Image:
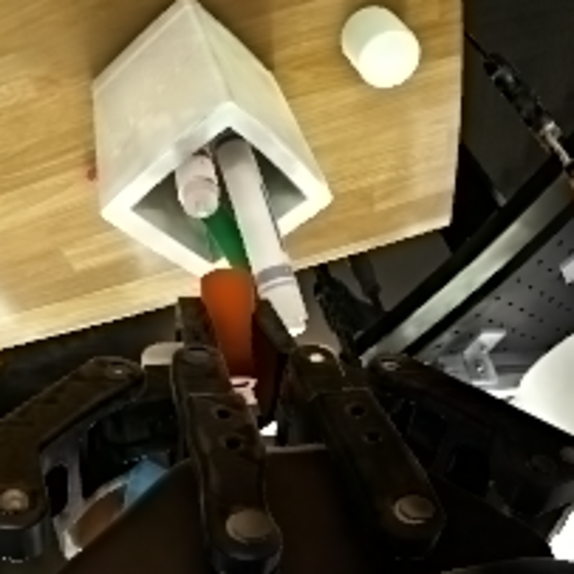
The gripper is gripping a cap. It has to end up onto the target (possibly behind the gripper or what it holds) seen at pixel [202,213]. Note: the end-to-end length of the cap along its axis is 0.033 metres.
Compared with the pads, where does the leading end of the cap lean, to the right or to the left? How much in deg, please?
0°
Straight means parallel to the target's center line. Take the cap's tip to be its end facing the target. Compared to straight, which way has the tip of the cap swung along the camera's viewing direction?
Toward the camera
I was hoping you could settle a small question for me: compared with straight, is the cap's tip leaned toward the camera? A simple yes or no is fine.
Yes
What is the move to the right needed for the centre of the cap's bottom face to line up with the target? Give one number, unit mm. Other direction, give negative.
-2.5
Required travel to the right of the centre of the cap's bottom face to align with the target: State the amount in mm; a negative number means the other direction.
-2.5
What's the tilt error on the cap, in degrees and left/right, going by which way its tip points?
7° right
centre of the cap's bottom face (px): [226, 278]
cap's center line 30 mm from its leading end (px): [233, 374]
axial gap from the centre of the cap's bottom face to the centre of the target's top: 26.7 mm
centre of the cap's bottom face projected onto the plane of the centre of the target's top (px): [211, 217]
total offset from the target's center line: 3.5 mm
